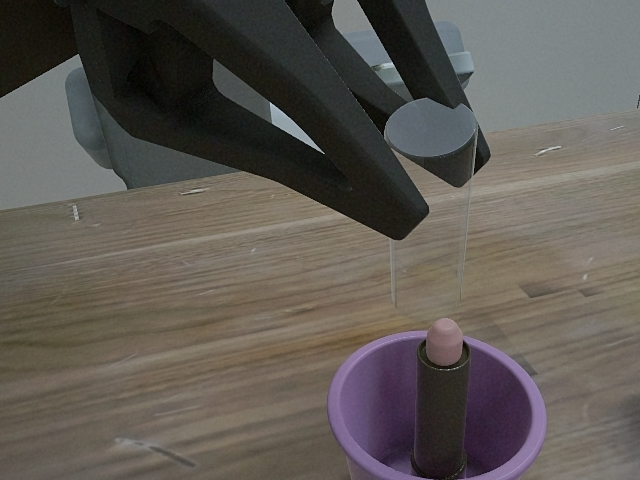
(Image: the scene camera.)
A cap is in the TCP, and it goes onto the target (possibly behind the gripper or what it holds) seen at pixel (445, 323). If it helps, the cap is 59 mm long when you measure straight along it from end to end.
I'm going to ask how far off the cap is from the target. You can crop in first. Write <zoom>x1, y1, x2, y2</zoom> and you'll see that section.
<zoom>300, 150, 500, 350</zoom>
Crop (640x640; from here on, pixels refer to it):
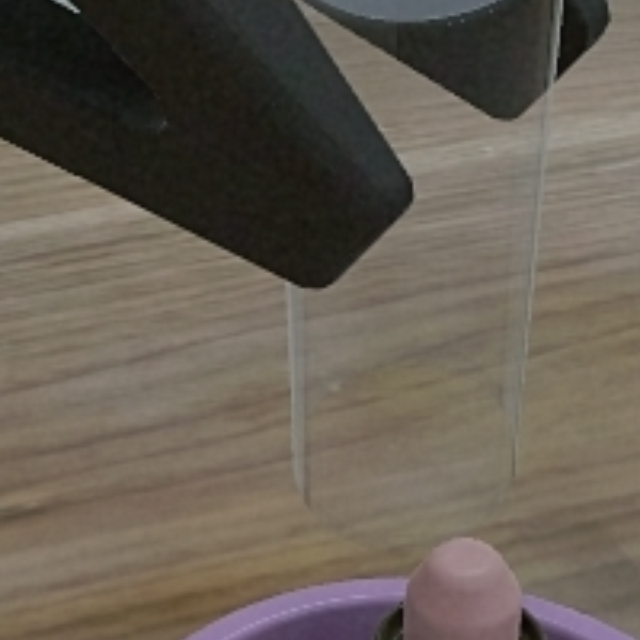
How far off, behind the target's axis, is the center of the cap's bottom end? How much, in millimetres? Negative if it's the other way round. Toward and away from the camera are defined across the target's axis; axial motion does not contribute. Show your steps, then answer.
Bottom at [404, 454], target at [465, 556]
Gap along the axis ≈ 6.6 mm
Pushed straight on, it lands at [402, 513]
Its miss has a component of 38.6 px away from the viewer
Scale that way ≈ 7.06 px/mm
Offset = 38.6 / 7.06 = 5.5 mm
So: +5.5
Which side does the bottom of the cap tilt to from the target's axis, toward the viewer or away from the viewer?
Away
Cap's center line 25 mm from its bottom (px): [407, 272]
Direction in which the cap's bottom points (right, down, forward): [0.13, 0.63, 0.76]
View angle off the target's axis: 51°
